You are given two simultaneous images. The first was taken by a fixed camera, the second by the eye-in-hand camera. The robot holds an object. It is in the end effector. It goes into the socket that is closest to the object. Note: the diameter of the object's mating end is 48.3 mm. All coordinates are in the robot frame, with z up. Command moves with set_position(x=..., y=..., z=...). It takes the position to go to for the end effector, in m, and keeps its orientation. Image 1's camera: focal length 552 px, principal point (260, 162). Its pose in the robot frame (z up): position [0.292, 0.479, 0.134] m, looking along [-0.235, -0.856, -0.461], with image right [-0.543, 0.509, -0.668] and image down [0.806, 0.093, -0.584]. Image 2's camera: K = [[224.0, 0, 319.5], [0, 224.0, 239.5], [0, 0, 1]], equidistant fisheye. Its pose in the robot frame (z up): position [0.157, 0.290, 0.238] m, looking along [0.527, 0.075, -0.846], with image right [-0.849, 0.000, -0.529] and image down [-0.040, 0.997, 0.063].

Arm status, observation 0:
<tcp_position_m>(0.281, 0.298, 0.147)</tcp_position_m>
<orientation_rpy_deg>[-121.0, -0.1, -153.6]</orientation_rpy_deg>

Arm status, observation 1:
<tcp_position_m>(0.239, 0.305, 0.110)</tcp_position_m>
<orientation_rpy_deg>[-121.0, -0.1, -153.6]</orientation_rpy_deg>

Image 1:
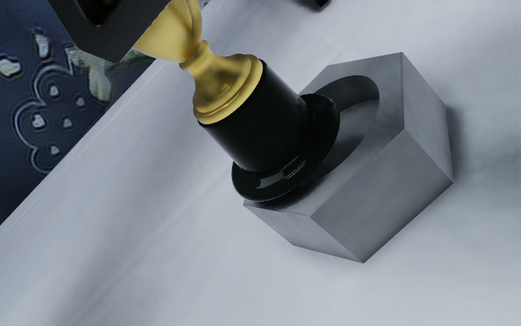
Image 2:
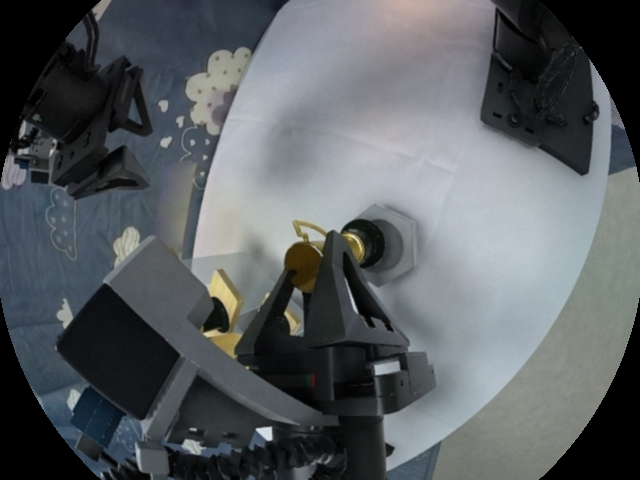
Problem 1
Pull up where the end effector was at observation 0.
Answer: (0.281, 0.298, 0.147)
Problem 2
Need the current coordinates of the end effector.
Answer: (0.239, 0.305, 0.110)
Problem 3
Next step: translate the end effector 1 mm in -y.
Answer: set_position(x=0.239, y=0.304, z=0.110)
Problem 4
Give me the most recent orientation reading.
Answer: [-121.0, -0.1, -153.6]
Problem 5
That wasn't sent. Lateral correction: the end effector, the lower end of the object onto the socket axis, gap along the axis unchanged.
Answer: set_position(x=0.226, y=0.307, z=0.110)
